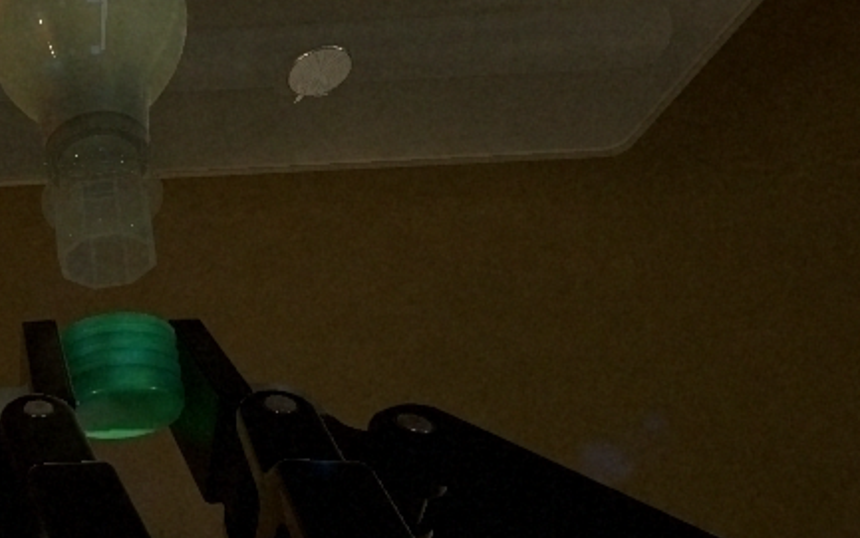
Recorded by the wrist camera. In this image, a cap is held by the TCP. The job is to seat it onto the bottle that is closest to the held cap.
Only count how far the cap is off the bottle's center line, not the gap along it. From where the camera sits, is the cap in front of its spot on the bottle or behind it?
behind
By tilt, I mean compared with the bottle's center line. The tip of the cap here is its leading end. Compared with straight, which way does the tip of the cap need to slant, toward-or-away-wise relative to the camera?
Away from the camera
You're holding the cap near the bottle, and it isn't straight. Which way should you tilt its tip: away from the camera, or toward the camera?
away
